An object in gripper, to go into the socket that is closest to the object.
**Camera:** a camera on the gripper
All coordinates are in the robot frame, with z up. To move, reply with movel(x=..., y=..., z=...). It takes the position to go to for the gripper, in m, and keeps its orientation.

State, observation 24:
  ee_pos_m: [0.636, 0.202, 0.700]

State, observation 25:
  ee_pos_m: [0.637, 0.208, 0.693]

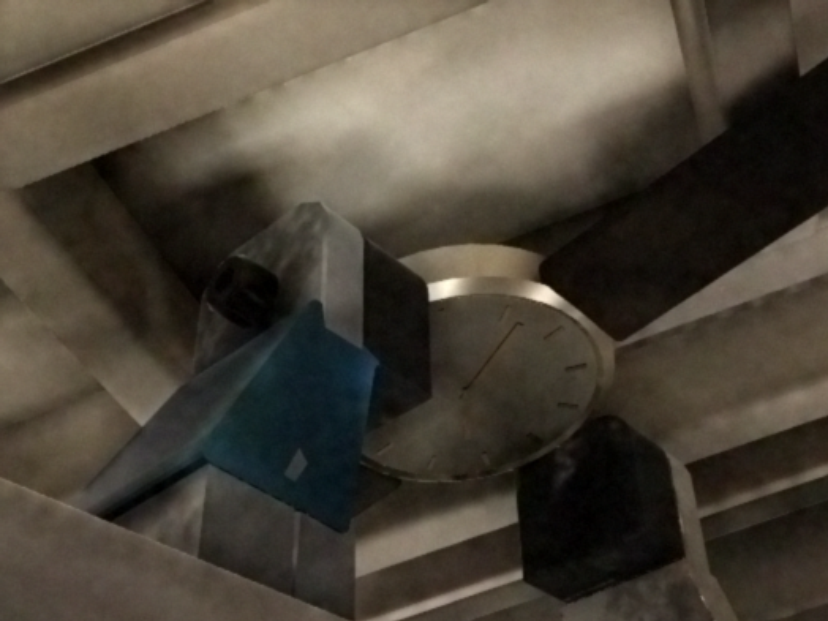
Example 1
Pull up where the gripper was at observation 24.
[0.636, 0.202, 0.700]
